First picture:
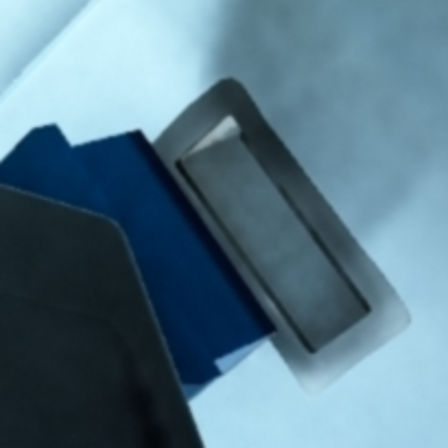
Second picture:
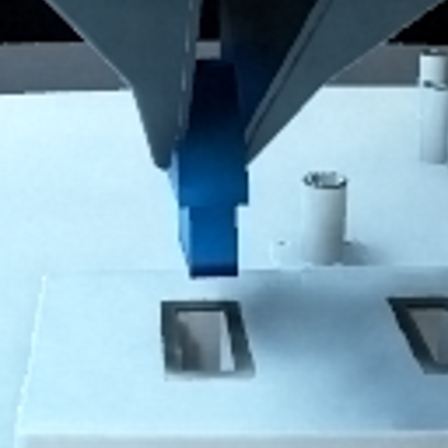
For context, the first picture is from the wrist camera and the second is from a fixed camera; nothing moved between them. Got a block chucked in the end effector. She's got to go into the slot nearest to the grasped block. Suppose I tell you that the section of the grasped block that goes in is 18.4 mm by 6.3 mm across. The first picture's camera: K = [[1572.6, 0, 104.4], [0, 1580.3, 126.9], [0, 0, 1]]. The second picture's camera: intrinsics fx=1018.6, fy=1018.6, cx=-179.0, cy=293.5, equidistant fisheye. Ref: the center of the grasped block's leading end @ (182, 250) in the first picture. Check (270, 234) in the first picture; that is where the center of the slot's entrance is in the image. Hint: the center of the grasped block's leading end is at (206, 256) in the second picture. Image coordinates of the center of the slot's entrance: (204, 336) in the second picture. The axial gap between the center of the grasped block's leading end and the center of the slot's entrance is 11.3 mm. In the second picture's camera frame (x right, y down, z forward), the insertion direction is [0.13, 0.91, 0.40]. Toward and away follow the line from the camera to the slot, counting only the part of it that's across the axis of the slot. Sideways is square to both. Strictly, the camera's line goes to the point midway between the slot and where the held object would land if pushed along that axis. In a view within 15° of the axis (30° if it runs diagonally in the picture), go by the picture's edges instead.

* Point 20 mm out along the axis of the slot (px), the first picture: (132, 310)
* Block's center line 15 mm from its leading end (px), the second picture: (203, 149)
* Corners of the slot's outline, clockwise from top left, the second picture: (175, 306), (224, 306), (236, 369), (181, 370)
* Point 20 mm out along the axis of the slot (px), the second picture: (206, 201)
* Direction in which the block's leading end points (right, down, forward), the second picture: [0.13, 0.94, 0.31]
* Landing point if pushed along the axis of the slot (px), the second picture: (204, 329)
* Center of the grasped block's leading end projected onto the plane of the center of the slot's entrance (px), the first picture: (256, 212)

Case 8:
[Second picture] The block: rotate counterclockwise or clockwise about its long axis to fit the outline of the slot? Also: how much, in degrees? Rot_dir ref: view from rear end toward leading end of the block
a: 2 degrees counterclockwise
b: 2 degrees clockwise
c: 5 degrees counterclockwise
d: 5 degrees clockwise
b

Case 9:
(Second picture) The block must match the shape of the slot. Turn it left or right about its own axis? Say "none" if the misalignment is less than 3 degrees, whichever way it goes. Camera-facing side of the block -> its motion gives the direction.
none

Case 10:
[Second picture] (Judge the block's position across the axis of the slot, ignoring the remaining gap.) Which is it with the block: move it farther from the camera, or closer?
Move it closer to the camera, 2.1 mm.

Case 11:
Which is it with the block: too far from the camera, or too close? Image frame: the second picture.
Too far from the camera, 2.1 mm.

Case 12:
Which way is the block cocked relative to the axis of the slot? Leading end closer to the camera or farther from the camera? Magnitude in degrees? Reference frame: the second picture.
5 degrees closer

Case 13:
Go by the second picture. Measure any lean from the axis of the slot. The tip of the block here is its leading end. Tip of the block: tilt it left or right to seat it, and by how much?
Left by 2°

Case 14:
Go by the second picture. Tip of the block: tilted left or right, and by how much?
Right by 2°
